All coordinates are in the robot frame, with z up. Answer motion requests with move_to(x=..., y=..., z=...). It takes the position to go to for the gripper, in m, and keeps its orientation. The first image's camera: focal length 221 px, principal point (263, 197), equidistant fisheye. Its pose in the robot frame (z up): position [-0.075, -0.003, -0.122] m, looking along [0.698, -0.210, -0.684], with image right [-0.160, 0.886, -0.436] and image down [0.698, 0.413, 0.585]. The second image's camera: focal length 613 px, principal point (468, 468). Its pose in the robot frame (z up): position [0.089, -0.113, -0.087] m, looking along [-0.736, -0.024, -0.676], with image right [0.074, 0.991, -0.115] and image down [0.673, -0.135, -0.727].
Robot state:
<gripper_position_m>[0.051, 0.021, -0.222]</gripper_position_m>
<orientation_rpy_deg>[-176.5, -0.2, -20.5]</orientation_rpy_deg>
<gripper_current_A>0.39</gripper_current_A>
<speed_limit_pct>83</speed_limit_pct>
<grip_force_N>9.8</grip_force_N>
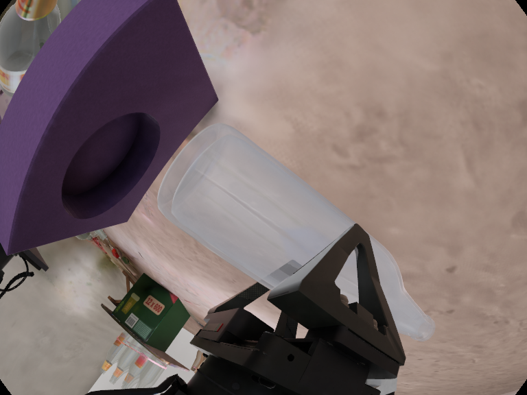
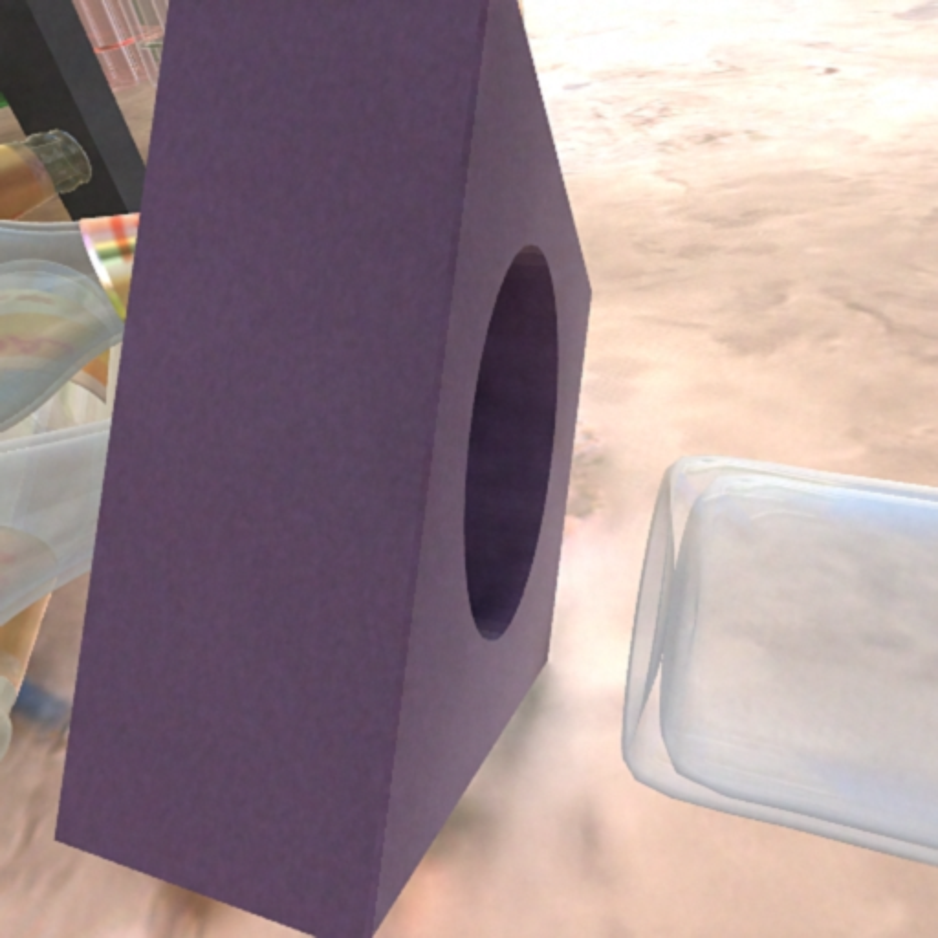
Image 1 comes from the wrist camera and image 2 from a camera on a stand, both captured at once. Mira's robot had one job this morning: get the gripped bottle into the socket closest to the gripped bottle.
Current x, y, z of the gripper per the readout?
[0.051, 0.021, -0.222]
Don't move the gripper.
move_to(x=0.051, y=0.021, z=-0.222)
